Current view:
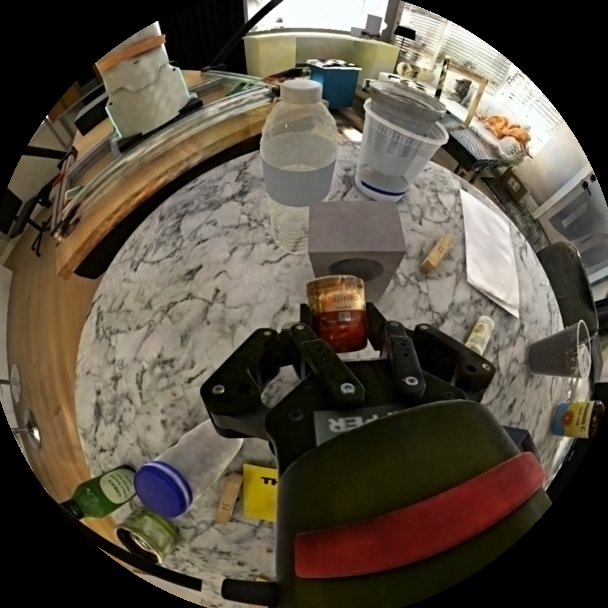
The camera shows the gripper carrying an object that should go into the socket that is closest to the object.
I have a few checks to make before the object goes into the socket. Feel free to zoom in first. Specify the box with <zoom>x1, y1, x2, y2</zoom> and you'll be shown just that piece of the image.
<zoom>240, 200, 420, 380</zoom>
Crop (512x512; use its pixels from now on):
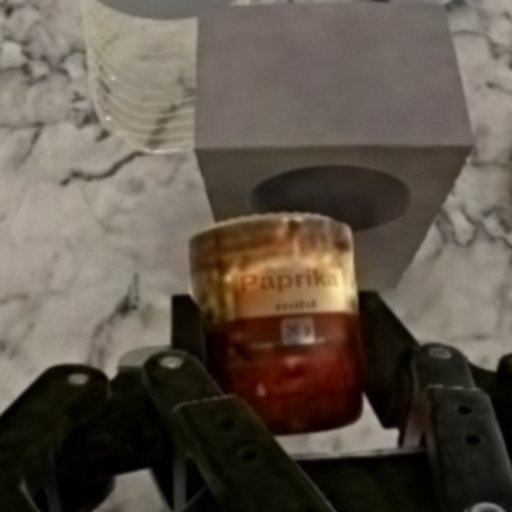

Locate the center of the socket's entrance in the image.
[329, 204]

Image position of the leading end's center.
[267, 228]

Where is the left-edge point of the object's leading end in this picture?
[197, 235]

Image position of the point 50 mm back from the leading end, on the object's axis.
[283, 412]

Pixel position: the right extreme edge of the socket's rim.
[411, 202]

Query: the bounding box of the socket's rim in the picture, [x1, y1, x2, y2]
[246, 165, 411, 234]

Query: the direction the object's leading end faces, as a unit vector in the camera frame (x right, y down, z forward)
[-0.07, -0.99, 0.13]

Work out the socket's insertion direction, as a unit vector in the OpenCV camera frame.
[0.03, -0.96, 0.27]

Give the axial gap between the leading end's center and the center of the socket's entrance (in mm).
7.2 mm

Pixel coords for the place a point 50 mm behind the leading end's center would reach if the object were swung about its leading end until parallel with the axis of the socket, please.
[267, 412]

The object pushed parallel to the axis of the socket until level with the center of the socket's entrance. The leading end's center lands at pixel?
[267, 204]

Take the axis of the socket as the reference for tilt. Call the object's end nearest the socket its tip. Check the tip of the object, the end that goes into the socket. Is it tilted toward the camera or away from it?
Toward the camera

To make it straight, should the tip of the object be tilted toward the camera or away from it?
The tip should be tilted 9.0° away from the camera.

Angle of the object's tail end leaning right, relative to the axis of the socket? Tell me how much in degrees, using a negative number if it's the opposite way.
+4.3

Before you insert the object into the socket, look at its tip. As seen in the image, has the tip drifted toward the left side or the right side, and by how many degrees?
The left side, 4.3 degrees

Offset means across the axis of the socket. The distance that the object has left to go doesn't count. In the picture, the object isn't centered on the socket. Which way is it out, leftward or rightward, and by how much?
Leftward, 17.4 mm

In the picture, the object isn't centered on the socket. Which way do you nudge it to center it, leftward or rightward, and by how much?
Rightward, 17.4 mm
